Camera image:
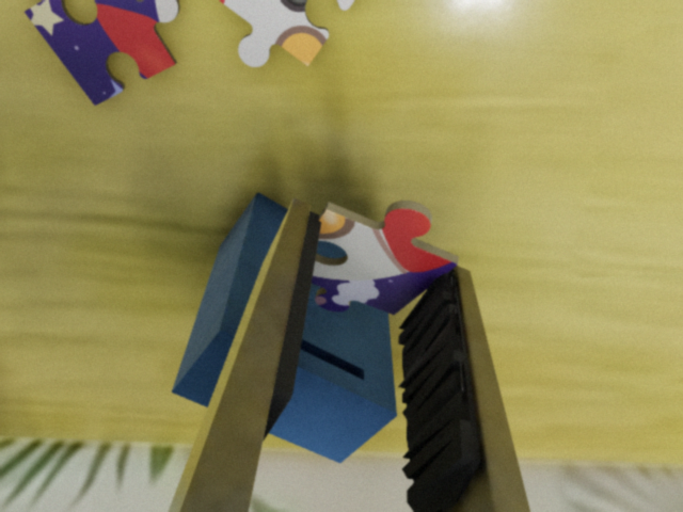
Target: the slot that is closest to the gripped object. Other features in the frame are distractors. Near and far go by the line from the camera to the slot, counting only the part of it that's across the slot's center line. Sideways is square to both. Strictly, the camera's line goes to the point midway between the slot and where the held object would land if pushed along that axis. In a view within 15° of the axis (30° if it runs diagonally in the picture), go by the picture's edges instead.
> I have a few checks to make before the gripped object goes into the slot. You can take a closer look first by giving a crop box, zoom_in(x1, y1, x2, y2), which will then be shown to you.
zoom_in(170, 130, 480, 440)
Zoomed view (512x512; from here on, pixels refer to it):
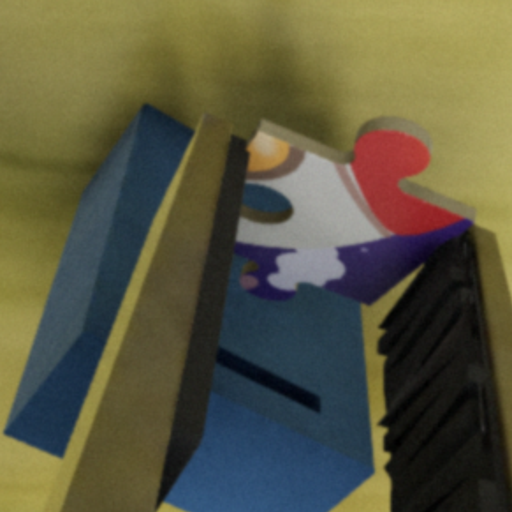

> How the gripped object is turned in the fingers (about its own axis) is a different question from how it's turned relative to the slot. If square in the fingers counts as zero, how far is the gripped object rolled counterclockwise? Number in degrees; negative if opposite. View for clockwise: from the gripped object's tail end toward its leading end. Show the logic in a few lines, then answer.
Across its leading end, its midline runs from [240, 283] to [278, 298]
Square in the fingers, that would run from [240, 283] to [278, 298]
So it's rolled about 0°
So: 0

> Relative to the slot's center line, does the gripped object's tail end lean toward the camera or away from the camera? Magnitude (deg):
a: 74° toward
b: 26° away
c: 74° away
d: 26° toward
d

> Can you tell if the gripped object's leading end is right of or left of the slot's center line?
Left

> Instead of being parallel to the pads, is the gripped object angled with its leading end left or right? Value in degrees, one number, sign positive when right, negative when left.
0

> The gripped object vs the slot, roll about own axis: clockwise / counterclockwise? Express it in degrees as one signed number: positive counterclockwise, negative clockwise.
0

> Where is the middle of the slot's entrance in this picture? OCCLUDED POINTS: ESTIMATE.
[243, 367]

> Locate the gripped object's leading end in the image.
[259, 291]

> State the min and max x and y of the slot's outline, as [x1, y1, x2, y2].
[159, 318, 320, 414]

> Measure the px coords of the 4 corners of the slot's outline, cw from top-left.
[162, 318], [320, 397], [320, 414], [159, 334]

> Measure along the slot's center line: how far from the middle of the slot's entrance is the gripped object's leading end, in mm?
12.8 mm

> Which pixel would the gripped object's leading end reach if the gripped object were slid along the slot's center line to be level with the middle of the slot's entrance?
[216, 338]

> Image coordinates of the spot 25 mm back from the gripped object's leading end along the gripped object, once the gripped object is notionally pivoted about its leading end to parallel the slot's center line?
[353, 186]
